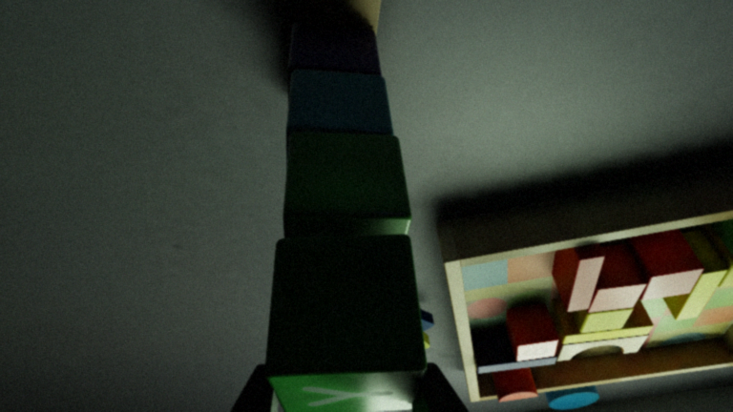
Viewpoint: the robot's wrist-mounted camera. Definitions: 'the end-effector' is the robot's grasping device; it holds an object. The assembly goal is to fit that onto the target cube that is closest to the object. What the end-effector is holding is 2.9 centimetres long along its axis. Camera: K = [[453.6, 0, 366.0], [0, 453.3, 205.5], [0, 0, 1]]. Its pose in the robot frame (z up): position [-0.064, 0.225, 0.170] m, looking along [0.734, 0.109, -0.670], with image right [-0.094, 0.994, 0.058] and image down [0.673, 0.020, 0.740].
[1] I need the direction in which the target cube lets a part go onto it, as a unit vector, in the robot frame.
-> [0.00, 0.00, -1.00]

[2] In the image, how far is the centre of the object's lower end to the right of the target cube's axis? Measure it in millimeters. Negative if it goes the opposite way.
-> 0

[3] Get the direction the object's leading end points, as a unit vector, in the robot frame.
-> [-0.08, 0.00, -1.00]

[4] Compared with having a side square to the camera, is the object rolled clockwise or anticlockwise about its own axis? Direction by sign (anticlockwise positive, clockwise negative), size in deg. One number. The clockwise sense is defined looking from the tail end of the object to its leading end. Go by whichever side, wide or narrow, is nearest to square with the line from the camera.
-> 1

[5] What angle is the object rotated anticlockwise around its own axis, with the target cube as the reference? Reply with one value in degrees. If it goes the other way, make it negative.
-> 5

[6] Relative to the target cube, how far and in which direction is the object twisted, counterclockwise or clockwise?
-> It's twisted 5° counterclockwise.

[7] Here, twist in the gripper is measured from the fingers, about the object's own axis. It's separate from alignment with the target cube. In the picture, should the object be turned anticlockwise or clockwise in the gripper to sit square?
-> clockwise

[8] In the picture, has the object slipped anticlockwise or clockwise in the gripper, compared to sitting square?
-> anticlockwise

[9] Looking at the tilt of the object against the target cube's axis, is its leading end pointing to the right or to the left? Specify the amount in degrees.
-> 0°

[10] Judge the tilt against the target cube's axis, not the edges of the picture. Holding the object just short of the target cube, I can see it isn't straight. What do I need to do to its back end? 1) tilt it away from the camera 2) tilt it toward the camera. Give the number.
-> 2

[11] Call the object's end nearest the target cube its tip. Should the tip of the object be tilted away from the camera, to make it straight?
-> Yes

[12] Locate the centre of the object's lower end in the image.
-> (345, 268)

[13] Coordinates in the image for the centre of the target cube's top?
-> (345, 254)

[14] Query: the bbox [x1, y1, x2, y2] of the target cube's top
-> [281, 213, 414, 286]

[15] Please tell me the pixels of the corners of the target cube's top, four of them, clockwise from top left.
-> (281, 213), (414, 216), (395, 286), (286, 286)

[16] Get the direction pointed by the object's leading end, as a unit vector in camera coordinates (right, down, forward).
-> [-0.05, -0.79, 0.61]

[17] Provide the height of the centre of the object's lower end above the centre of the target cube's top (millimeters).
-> 4

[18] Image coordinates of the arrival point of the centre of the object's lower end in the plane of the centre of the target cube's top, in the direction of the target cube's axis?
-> (345, 255)

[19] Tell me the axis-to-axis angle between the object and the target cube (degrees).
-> 4
